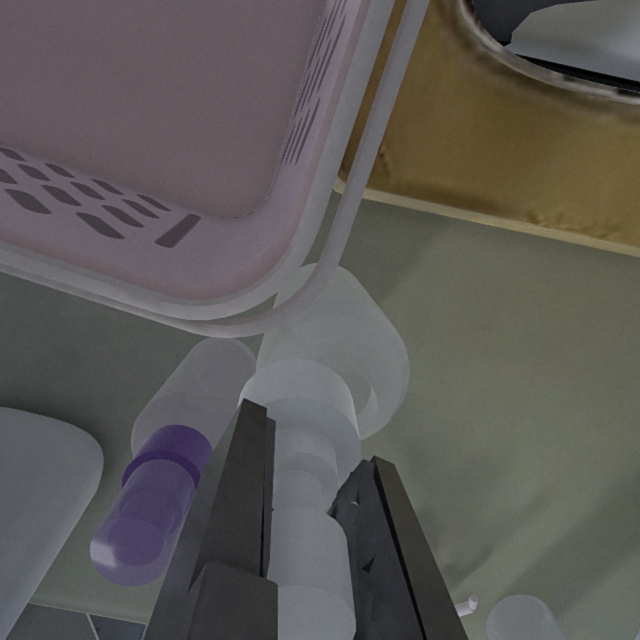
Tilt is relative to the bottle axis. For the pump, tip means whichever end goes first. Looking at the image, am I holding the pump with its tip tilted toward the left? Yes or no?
No

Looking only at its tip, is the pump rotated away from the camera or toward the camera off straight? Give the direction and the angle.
Toward the camera, 12°

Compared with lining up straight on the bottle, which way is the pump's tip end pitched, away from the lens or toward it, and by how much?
Toward the lens, 12°

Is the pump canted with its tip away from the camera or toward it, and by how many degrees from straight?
Tip toward the camera, 12°

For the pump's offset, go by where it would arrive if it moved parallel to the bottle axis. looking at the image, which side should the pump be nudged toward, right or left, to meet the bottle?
right

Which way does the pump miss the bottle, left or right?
left

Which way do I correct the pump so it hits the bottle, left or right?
right

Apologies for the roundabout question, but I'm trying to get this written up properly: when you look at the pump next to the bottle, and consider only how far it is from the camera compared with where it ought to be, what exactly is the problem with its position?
It's too close to the camera

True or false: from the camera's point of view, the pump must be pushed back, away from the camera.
True

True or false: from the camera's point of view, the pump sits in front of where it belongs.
True
